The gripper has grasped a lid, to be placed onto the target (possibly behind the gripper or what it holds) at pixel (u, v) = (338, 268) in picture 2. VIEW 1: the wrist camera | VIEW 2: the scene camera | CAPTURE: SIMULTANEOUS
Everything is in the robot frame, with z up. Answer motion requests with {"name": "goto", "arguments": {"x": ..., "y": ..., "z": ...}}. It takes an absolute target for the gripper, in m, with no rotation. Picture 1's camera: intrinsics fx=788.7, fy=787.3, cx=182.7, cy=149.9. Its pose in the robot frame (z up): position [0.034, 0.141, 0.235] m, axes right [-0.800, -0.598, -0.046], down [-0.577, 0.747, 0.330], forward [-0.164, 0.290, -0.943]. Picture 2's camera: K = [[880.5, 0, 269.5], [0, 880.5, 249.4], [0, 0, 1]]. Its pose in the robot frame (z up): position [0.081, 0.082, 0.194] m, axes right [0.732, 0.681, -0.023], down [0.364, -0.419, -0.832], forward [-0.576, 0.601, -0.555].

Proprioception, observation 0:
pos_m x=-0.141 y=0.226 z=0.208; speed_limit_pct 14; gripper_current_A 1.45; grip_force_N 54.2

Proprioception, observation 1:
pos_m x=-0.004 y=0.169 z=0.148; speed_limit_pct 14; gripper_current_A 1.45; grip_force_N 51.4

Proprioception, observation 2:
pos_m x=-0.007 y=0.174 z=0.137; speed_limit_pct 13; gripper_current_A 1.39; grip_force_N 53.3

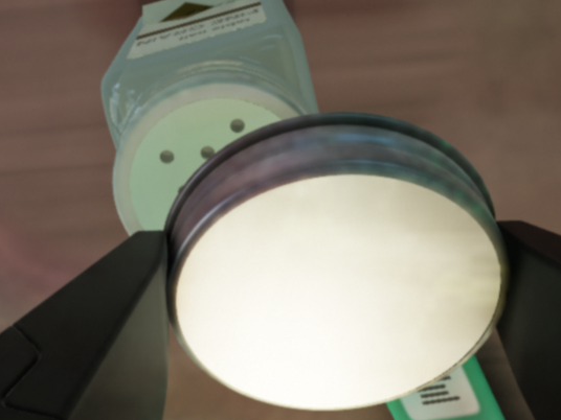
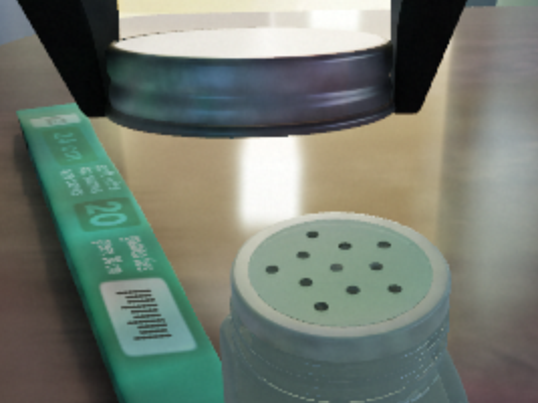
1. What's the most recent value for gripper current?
1.39 A

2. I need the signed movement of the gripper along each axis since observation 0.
x=0.134 y=-0.052 z=-0.071

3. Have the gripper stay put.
{"name": "goto", "arguments": {"x": -0.007, "y": 0.174, "z": 0.137}}
